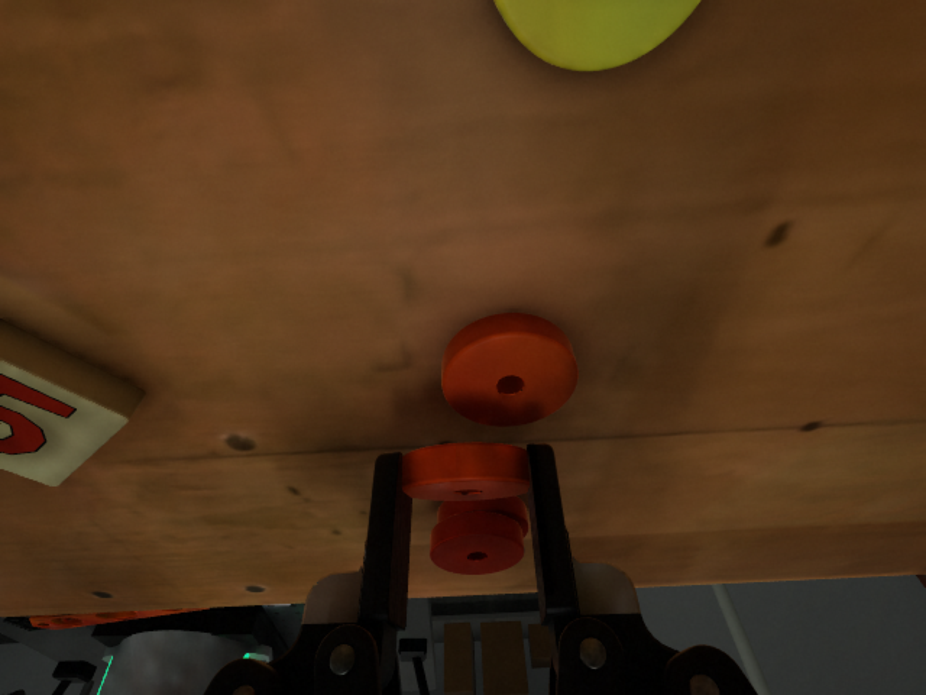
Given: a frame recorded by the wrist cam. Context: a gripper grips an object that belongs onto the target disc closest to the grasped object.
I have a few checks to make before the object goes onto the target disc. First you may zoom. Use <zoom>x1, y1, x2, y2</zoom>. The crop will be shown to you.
<zoom>340, 270, 710, 640</zoom>
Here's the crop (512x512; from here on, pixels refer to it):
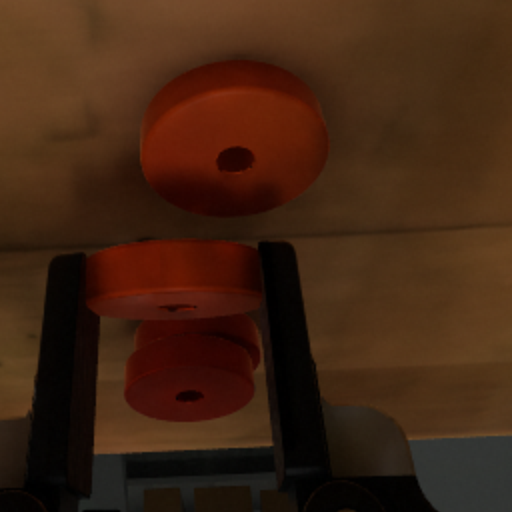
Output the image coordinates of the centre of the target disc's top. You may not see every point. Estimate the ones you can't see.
x=235, y=160
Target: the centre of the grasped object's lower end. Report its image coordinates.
x=174, y=260
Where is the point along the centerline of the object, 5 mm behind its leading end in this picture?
x=175, y=285
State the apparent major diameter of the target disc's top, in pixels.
192 px
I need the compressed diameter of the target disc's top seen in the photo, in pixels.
128 px
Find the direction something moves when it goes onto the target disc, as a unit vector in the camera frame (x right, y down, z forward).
[-0.03, -0.67, 0.74]
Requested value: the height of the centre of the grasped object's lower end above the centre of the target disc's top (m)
0.0126 m
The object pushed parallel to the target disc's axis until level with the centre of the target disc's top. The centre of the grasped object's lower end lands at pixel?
x=172, y=210
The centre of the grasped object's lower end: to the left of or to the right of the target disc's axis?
left
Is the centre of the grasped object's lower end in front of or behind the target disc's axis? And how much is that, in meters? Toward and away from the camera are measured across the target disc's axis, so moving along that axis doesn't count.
behind, 0.0140 m
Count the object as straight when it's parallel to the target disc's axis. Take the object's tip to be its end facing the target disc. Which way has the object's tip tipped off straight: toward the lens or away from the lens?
Toward the lens, by 22°.
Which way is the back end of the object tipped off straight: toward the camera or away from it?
The back end is tipped away from the camera.
